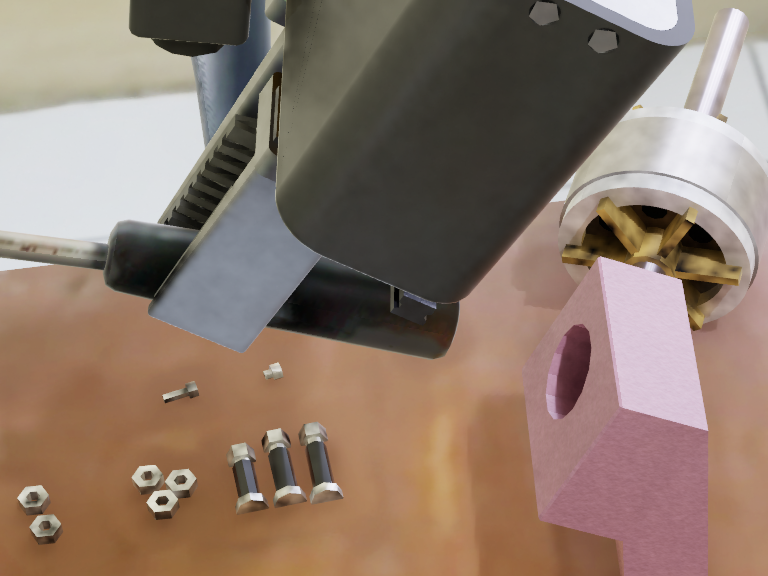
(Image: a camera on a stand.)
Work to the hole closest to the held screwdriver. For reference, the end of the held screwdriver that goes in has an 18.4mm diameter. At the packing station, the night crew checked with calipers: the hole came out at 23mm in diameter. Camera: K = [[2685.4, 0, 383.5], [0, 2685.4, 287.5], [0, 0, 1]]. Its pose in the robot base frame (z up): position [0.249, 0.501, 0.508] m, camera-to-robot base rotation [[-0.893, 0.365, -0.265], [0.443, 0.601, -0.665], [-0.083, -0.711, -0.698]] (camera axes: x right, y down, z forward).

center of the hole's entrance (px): [568, 371]
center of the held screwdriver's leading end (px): [454, 323]
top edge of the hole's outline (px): [581, 323]
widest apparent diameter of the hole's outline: 98 px
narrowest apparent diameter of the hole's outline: 38 px
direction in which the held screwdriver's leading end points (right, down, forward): [0.97, 0.18, 0.17]
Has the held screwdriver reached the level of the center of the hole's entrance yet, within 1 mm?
no
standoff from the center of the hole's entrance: 33.2 mm
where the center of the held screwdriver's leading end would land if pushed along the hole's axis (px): [585, 359]
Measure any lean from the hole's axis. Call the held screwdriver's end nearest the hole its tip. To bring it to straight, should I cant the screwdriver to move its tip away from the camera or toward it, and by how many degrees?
Tip away from the camera, 9°
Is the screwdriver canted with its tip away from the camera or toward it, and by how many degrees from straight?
Tip toward the camera, 9°
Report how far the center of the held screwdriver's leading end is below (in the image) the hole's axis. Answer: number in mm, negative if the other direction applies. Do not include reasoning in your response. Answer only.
-3.7
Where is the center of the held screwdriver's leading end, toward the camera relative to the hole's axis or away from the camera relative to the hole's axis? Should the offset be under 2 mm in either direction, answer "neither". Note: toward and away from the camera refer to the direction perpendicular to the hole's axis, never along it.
toward
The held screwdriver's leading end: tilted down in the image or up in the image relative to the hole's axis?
up
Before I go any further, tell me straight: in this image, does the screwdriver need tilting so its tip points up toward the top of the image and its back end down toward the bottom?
No
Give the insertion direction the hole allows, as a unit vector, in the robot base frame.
[-0.81, 0.35, -0.48]
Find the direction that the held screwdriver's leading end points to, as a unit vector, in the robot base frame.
[-0.84, 0.43, -0.33]
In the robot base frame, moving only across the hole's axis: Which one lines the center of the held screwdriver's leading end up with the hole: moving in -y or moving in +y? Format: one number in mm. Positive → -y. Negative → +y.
5.0
